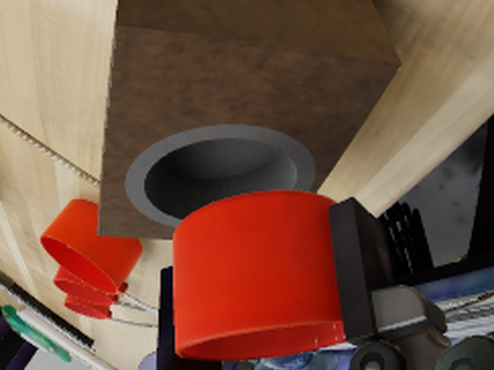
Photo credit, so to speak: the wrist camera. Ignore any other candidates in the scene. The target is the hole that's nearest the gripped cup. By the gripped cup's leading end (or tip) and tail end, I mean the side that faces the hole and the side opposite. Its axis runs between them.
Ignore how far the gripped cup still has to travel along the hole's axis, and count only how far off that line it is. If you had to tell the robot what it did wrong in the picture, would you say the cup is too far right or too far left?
I'd say it's too far right.

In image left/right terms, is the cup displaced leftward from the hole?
No

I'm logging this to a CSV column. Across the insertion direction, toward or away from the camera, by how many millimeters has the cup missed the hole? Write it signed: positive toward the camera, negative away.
17.9

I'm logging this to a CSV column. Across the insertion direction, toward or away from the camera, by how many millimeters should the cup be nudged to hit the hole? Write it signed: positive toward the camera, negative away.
-17.9

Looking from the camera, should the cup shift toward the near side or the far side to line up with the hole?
Far side

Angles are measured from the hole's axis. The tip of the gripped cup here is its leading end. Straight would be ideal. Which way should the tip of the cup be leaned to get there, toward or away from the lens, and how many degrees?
Away from the lens, 5°

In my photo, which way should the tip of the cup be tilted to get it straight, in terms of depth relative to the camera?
Away from the camera
